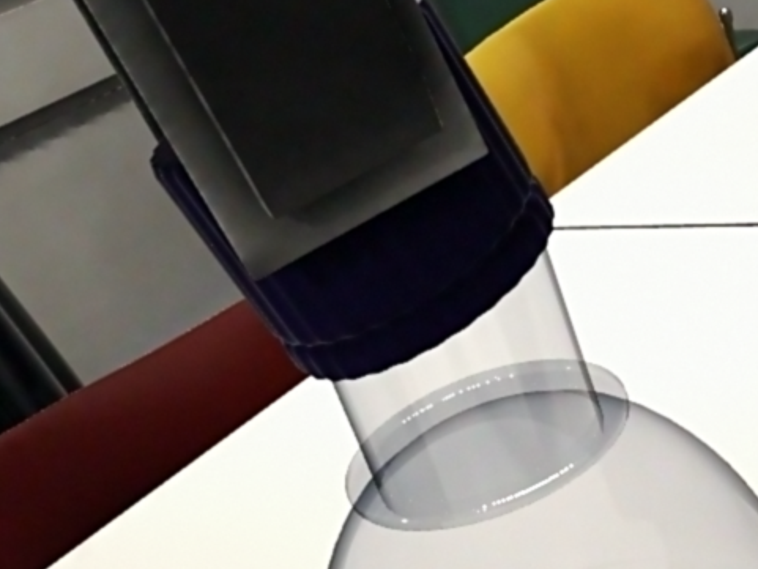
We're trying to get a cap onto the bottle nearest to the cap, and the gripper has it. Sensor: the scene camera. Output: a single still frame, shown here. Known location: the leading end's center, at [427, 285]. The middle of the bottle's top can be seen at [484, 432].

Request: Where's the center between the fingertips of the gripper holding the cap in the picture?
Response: [322, 177]

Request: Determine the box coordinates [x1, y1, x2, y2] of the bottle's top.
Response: [344, 357, 624, 520]

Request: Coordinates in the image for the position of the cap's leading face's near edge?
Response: [451, 343]

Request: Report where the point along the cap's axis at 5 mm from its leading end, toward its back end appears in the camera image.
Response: [400, 246]

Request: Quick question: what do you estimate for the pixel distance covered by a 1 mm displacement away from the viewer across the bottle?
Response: 4.2

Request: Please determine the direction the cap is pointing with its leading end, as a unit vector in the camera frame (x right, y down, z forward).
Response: [0.46, 0.75, 0.48]

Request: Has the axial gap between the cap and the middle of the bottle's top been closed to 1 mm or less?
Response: No

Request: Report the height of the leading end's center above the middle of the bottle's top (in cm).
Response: 1.7

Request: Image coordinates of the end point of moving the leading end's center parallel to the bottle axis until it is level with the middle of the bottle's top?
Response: [482, 429]

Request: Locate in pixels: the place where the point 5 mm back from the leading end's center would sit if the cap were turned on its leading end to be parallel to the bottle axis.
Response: [410, 240]

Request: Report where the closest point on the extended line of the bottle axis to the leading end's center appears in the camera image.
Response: [429, 287]

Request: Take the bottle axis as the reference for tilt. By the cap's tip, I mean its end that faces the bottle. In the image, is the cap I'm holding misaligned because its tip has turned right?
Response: Yes

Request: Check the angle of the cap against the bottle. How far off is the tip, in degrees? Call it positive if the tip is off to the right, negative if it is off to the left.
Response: +12.3°

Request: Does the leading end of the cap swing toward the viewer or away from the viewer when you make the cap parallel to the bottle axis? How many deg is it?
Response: 2.5 deg toward

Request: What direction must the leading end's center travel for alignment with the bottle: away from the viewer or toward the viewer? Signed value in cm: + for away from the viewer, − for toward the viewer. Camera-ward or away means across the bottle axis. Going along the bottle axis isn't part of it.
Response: -0.1
